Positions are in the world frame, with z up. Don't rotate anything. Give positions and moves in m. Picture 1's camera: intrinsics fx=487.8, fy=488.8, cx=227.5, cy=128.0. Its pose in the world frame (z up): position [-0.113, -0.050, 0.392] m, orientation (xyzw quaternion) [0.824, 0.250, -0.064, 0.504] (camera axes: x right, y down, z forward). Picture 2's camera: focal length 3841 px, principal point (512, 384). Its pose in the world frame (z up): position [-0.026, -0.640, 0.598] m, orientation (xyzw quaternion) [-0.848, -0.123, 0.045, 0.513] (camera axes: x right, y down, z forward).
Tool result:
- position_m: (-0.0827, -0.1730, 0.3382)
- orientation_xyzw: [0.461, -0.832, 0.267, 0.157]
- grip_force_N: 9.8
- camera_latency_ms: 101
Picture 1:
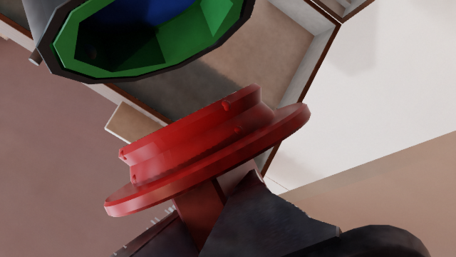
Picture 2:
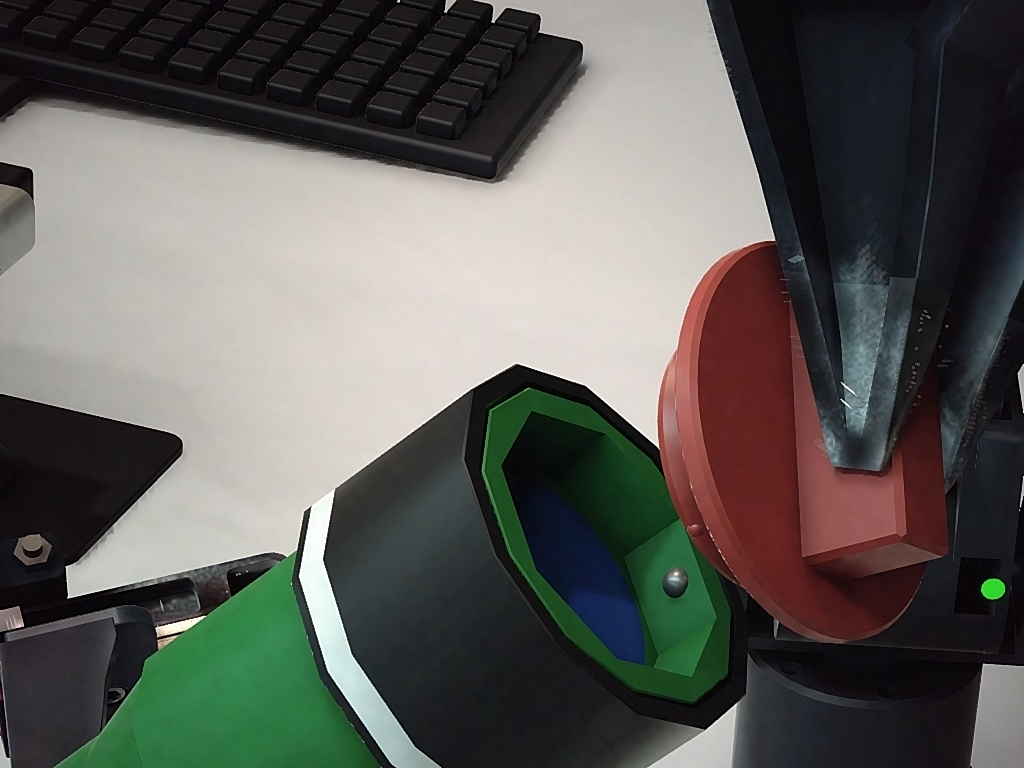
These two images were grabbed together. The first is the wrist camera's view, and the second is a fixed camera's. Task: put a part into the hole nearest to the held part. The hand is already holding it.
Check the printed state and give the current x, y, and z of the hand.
(-0.0827, -0.1730, 0.3382)
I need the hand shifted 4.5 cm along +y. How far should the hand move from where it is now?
(0.0000, 0.0450, 0.0000)
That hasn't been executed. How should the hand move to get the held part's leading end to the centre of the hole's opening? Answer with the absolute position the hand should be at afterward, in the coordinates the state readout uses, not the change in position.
(-0.1011, -0.1727, 0.3204)
